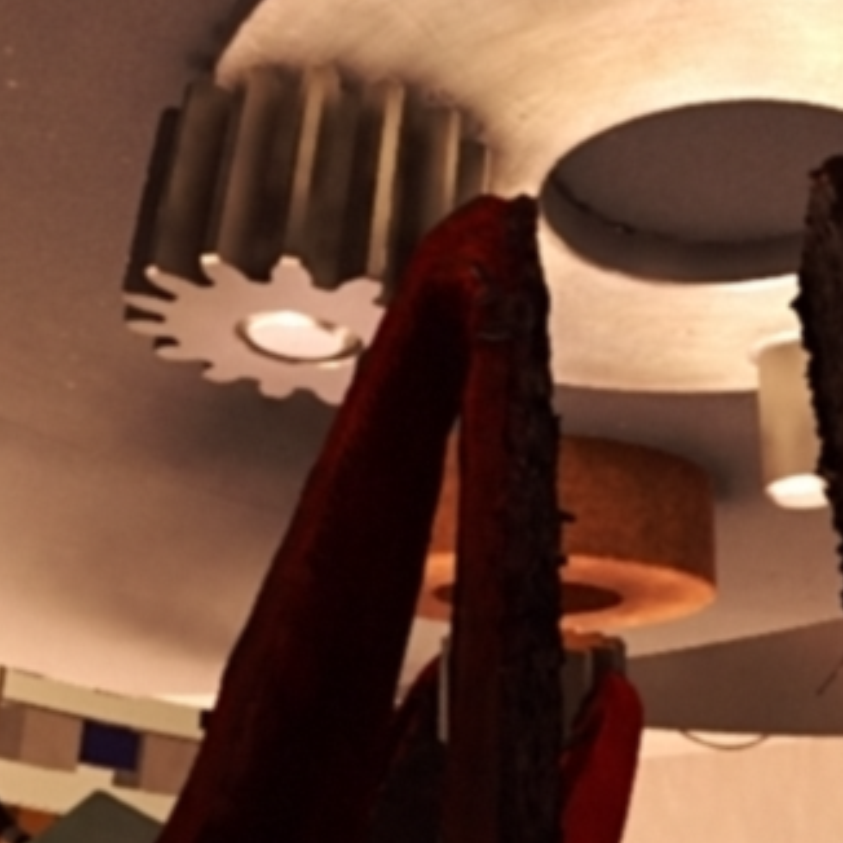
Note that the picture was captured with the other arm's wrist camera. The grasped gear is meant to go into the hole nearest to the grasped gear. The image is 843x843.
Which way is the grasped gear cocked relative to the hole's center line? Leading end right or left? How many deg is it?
left, 1°

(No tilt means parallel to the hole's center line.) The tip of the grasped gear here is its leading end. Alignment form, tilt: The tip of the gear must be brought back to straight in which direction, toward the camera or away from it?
The tip must be brought back 18° away from the camera.

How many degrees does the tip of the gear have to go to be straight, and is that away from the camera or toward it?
18°, away from the camera

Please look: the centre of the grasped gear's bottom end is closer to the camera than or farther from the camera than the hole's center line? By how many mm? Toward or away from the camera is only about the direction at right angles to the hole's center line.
Hard to tell from this view: probably between 4.0 mm closer and 9.0 mm farther. I'd look again from closer, or from another side.
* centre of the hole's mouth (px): [527, 598]
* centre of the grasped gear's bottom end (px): [533, 639]
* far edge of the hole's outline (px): [527, 615]
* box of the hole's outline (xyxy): [431, 578, 623, 615]
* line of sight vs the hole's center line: 78°
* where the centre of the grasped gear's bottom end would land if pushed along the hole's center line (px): [535, 600]
